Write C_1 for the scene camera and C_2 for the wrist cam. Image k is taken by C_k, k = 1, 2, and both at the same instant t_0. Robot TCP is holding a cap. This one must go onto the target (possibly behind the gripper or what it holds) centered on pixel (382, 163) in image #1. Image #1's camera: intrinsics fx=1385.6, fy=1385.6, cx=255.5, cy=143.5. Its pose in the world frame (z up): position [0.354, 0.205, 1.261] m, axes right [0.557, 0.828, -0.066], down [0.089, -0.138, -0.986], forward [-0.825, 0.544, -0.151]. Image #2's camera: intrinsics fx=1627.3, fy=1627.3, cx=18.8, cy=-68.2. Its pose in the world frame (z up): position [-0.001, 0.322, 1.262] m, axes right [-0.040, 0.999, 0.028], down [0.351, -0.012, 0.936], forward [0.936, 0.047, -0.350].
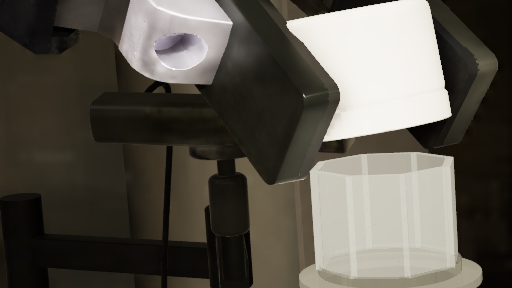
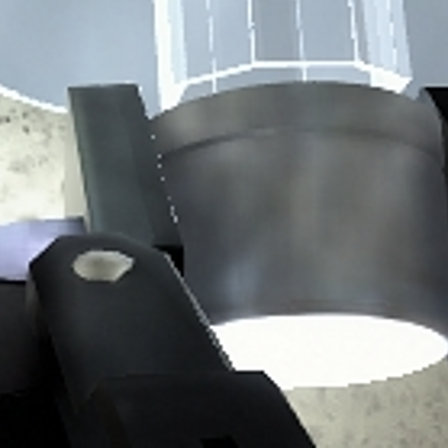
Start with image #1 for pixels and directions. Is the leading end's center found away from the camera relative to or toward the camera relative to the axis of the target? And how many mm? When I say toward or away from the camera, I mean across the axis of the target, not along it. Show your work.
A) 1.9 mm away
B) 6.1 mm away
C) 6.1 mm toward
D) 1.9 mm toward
Image #1: leading end at (364, 131), target at (382, 163)
Image #2: leading end at (282, 141), target at (282, 95)
Let g be the gap along the axis, d the offset away from image #1's camera, and s the offset to the right in image #1
s ≈ -2.9 mm
In image #1 it looks 5.9 mm out along the axis: 0.99 g + 0.17 d = 5.9
In image #2 it looks -0.4 mm across the axis (right is positive): 0.77 d + 0.64 s = -0.4
Solving: g = 5.6 mm, d = 1.9 mm
Final answer: A

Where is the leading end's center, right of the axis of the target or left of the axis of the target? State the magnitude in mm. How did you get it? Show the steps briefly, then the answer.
Leading end at (364, 131), target at (382, 163)
Gap along the axis ≈ 5.6 mm
Pushed straight on, it lands at (365, 162)
Its miss has a component of 16.2 px left
Scale that way ≈ 5.62 px/mm
Offset = 16.2 / 5.62 = 2.9 mm
Final answer: left, 2.9 mm

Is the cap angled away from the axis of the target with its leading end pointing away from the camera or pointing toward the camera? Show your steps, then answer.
If it were straight, the cap would be seen about 82° from end-on
It's seen about 87° from end-on
Its tail end leans 87 - 82 = 5° away from the camera, so its leading end points toward the camera
Final answer: toward
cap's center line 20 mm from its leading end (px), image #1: (345, 21)
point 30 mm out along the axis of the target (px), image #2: (308, 392)
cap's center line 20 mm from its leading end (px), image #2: (300, 337)
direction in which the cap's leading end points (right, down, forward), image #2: [0.00, -0.87, 0.49]
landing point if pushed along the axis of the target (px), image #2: (278, 87)

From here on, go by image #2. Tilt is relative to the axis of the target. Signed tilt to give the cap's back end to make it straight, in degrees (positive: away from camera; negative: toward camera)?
+9°

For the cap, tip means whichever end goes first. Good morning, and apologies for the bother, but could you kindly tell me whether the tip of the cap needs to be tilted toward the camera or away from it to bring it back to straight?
Toward
